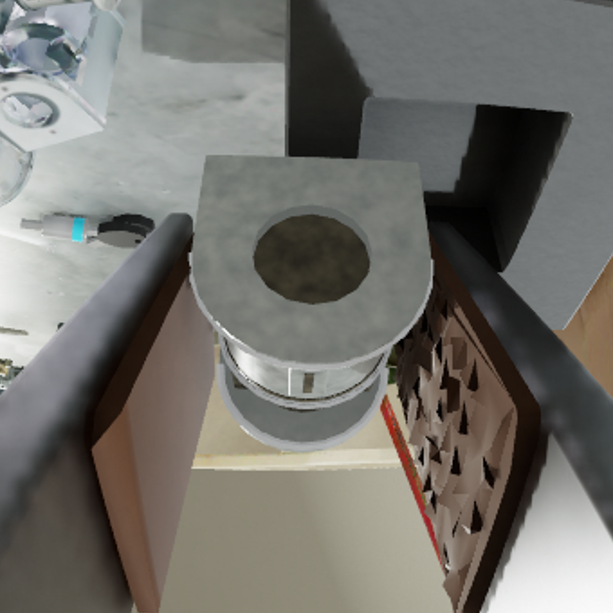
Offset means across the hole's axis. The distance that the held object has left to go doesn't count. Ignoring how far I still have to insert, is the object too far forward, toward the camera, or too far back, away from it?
It's too far forward.

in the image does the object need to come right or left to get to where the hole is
right

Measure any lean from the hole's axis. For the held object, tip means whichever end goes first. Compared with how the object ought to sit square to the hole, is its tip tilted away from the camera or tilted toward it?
Toward it
